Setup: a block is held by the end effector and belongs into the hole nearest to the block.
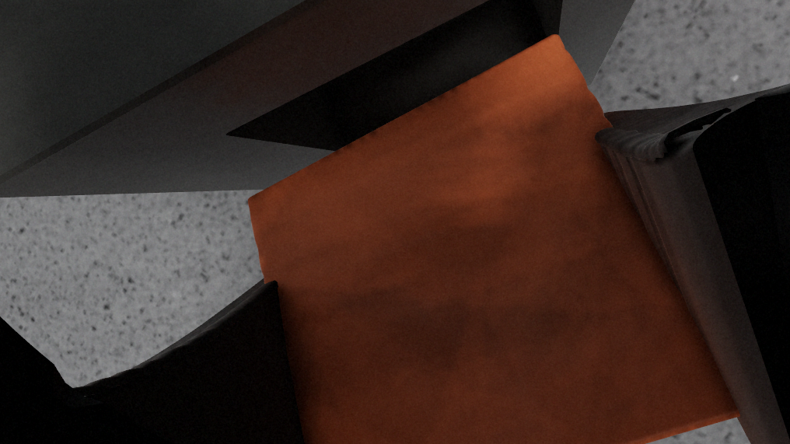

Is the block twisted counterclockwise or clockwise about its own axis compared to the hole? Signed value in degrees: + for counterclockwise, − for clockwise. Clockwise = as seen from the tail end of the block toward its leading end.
-1
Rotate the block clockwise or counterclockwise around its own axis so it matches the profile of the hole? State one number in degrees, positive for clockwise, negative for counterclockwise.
-1
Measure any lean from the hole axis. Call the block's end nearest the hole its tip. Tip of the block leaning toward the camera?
No
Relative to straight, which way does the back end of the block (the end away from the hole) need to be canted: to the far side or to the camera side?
Far side
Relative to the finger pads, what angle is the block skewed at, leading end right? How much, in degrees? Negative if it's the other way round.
-1
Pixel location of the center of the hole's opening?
(419, 90)
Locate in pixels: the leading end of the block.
(439, 179)
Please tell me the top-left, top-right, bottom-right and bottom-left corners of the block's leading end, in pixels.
(243, 197), (557, 28), (579, 166), (377, 258)
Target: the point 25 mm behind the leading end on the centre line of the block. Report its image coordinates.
(478, 280)
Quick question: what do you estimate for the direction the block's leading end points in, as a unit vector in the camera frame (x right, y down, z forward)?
[-0.29, -0.87, 0.38]
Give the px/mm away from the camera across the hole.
1.1
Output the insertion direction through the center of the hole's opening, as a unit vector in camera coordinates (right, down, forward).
[-0.35, -0.94, 0.02]
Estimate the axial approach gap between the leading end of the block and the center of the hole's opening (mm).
21 mm
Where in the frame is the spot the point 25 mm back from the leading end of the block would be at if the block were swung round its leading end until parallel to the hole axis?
(478, 282)
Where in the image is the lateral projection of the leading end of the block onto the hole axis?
(451, 174)
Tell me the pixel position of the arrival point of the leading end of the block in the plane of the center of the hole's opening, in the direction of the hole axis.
(406, 95)
